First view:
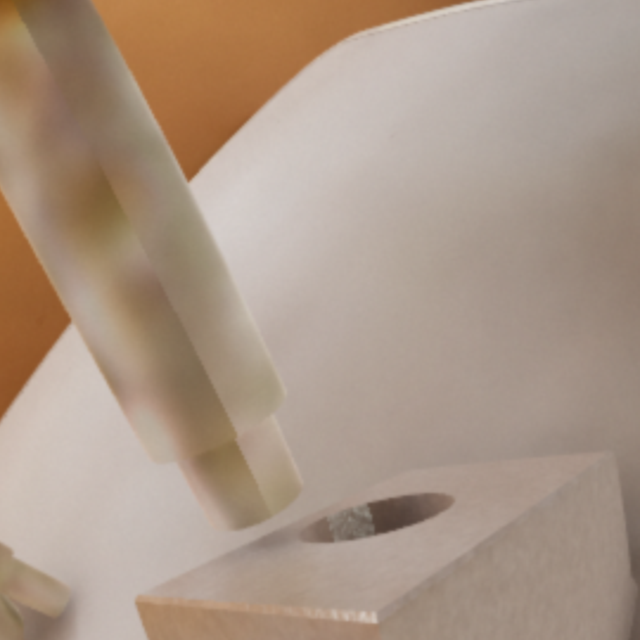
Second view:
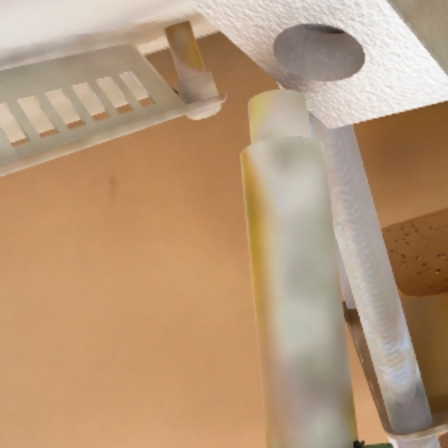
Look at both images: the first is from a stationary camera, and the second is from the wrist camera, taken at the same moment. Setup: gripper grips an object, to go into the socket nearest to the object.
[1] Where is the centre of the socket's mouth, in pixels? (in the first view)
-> [375, 516]
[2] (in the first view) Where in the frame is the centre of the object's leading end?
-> [256, 502]
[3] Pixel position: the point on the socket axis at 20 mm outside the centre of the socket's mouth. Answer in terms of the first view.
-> [332, 356]
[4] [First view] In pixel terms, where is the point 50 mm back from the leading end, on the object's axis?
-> [76, 151]
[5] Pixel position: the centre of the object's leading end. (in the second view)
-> [276, 101]
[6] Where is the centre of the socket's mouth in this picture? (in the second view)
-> [318, 54]
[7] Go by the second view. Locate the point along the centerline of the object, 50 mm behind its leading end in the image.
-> [299, 319]
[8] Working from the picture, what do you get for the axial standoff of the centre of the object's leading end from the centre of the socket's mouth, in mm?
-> 4.6 mm
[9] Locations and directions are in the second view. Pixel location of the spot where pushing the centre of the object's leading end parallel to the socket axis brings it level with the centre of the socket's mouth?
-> [280, 84]
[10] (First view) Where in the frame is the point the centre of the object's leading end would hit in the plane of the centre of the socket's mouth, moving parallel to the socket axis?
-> [266, 534]
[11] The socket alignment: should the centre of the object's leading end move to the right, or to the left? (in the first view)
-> Right
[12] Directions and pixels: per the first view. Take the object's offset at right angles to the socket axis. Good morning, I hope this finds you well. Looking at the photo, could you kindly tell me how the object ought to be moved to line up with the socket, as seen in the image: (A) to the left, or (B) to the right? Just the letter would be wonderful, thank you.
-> B
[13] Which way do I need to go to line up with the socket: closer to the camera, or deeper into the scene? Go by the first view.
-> Closer to the camera.
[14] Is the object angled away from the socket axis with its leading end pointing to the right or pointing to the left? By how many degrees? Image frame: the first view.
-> Right, 8°
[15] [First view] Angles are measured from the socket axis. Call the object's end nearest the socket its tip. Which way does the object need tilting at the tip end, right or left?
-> Left
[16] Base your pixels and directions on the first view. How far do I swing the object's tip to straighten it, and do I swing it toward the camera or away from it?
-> 16°, toward the camera
